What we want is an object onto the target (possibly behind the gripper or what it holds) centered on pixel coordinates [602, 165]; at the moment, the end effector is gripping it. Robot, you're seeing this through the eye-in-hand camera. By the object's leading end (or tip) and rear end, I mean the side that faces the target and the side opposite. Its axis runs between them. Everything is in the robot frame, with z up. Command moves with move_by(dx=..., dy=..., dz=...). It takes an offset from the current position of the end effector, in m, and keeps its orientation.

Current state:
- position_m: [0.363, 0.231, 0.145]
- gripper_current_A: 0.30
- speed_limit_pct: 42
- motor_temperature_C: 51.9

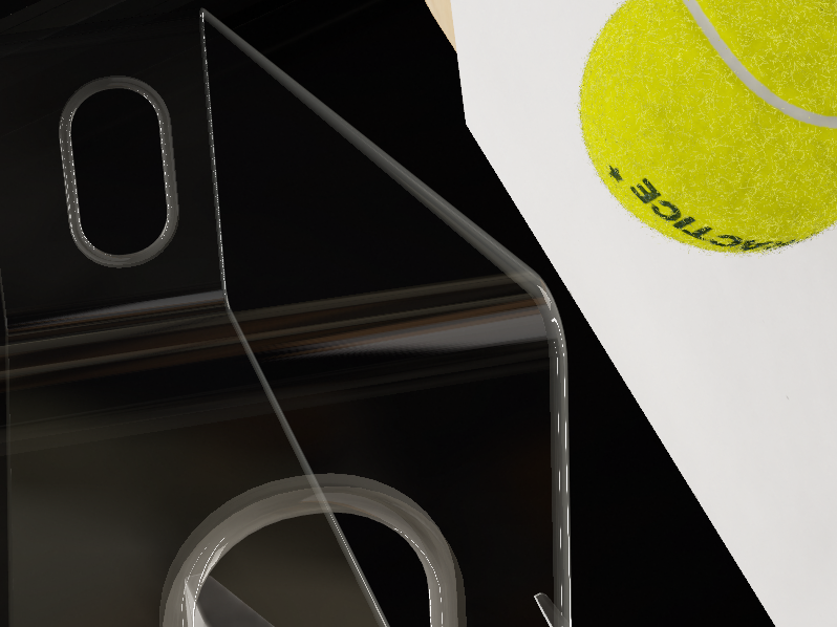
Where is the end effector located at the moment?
[0.363, 0.231, 0.145]
